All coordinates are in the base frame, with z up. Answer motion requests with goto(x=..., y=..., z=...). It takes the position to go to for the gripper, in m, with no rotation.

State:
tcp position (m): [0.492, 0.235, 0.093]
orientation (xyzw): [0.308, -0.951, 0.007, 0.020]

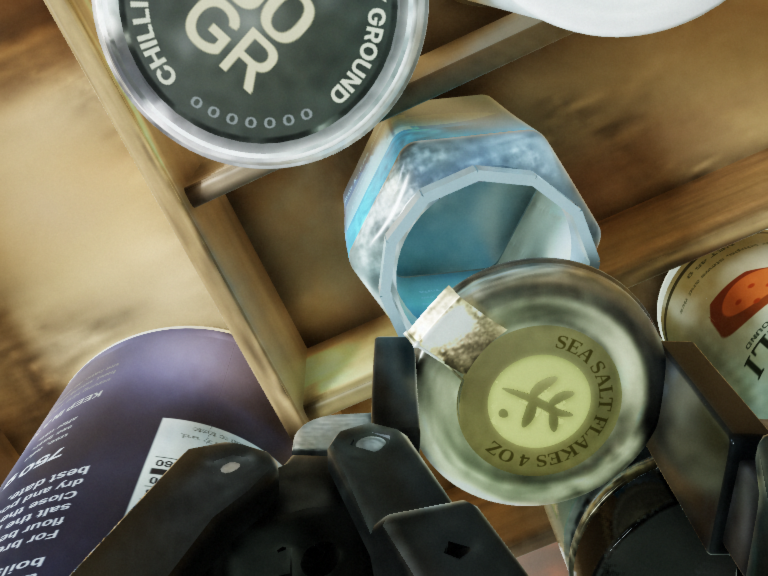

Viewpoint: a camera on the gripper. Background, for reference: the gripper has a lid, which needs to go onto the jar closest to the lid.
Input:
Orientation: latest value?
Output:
[0.308, -0.951, 0.007, 0.020]
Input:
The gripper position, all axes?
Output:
[0.492, 0.235, 0.093]
